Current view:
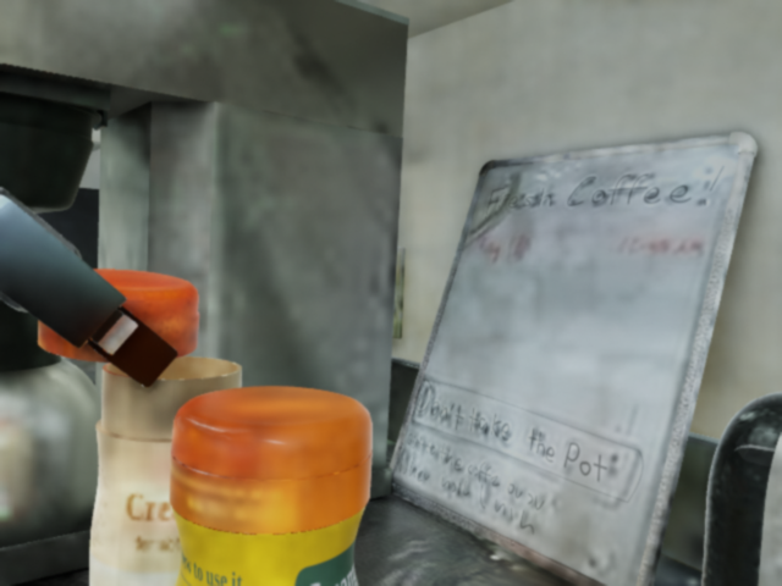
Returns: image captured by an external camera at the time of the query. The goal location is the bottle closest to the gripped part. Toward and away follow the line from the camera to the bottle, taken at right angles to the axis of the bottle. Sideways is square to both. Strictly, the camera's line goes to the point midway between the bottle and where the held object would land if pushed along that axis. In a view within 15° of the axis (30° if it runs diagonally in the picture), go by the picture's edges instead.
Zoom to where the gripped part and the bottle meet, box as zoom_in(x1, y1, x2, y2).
zoom_in(0, 156, 430, 586)
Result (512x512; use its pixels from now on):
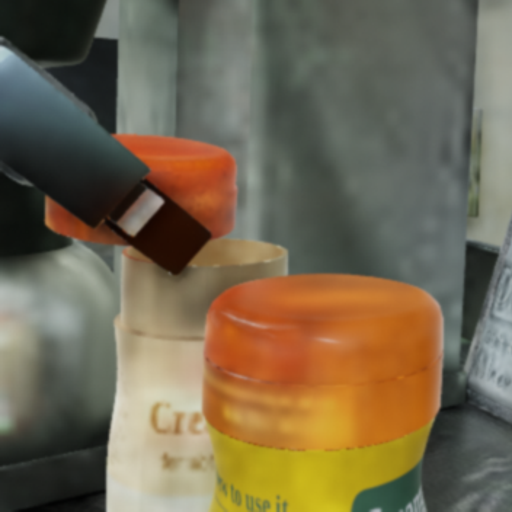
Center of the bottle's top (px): (207, 250)
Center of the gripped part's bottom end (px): (143, 222)
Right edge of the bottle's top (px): (288, 249)
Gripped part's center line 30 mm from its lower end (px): (148, 153)
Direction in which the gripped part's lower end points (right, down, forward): [-0.12, 0.98, 0.15]
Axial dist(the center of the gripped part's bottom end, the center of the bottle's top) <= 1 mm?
No
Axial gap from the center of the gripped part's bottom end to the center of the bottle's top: 12.4 mm
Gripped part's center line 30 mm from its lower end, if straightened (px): (145, 152)
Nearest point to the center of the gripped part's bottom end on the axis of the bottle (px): (208, 222)
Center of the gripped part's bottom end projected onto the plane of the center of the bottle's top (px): (143, 250)
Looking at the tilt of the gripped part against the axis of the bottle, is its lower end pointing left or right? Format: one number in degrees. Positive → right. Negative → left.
-2
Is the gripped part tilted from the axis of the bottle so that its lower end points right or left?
Left
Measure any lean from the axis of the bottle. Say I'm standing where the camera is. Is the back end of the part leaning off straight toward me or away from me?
Toward
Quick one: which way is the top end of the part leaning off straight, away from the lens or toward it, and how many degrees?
Toward the lens, 6°
